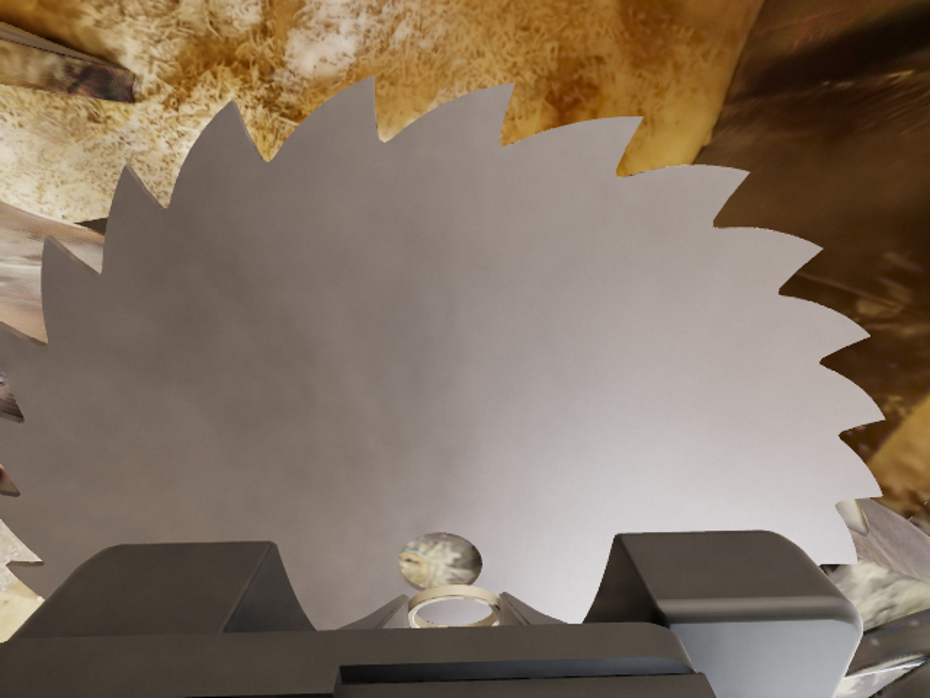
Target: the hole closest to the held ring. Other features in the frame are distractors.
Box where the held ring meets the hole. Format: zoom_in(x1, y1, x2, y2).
zoom_in(330, 460, 560, 690)
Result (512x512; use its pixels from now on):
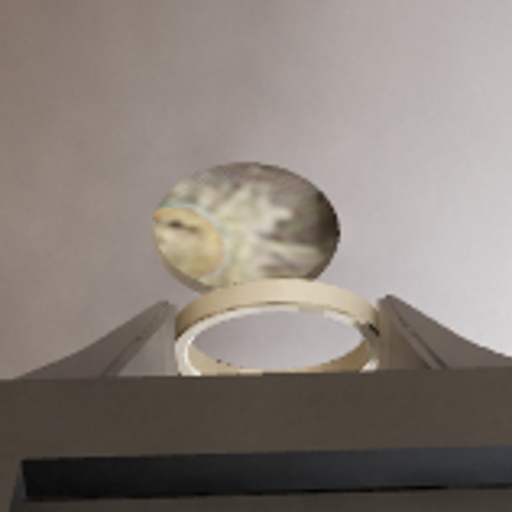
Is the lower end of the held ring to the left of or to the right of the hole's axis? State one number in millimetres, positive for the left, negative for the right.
-5.1
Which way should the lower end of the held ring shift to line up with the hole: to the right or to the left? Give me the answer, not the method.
Left
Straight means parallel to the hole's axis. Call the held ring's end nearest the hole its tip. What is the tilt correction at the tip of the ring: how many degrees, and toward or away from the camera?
14° away from the camera
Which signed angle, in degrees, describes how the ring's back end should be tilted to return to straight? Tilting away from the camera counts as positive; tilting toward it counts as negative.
-14°
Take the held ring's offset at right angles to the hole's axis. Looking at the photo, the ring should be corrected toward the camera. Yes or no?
No
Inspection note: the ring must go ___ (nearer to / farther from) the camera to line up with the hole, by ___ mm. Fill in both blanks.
Farther from, 2.7 mm
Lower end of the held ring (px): (277, 330)
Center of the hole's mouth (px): (245, 235)
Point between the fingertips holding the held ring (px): (273, 324)
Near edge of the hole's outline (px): (246, 162)
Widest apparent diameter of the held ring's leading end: 211 px
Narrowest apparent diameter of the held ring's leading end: 97 px
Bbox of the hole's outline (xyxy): [151, 162, 339, 302]
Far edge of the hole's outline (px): (245, 302)
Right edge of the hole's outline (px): (340, 235)
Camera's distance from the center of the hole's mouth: 18.3 cm
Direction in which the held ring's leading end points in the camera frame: [-0.03, -0.60, 0.80]
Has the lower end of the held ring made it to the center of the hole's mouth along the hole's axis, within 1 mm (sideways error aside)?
No
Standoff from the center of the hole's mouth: 19.1 mm
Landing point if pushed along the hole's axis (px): (277, 222)
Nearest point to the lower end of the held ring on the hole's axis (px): (242, 343)
